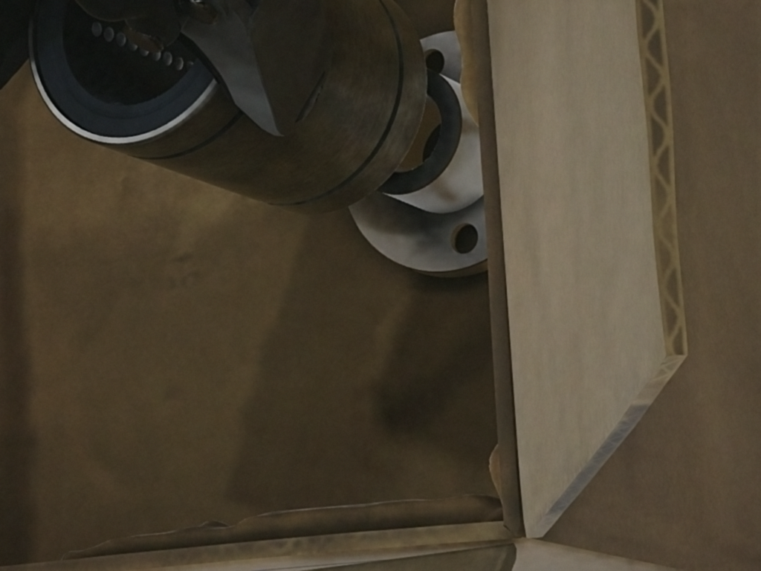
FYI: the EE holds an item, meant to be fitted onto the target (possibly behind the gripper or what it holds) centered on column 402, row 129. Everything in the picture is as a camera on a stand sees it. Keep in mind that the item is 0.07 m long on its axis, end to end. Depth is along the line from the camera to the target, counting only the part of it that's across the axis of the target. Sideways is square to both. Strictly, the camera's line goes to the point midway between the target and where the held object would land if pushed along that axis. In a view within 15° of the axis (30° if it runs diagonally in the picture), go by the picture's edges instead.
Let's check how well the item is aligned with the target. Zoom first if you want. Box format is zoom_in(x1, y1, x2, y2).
zoom_in(80, 0, 520, 440)
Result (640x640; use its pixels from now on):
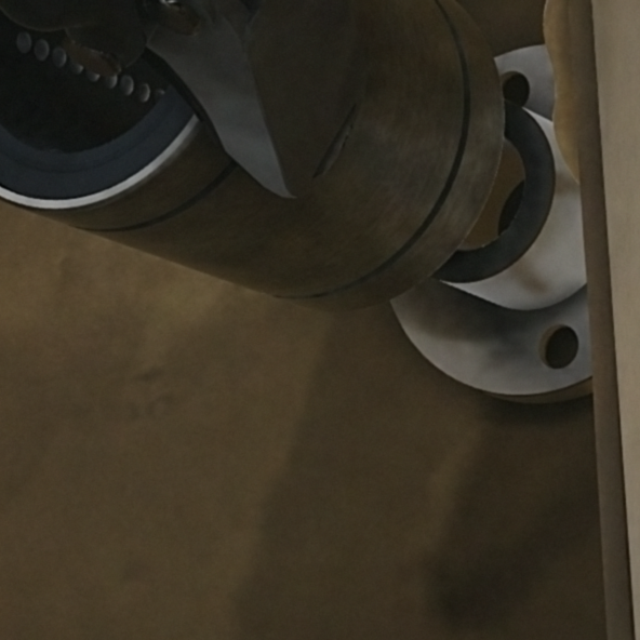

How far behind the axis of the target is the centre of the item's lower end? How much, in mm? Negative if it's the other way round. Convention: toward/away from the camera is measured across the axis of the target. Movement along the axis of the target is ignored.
15.1

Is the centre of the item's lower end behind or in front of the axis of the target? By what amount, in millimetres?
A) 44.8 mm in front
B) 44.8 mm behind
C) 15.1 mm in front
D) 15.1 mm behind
D
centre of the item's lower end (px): [354, 141]
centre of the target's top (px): [468, 188]
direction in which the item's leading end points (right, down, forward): [0.50, 0.16, 0.85]

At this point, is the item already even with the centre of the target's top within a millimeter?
no
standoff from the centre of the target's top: 10.2 mm
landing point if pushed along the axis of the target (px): [389, 157]
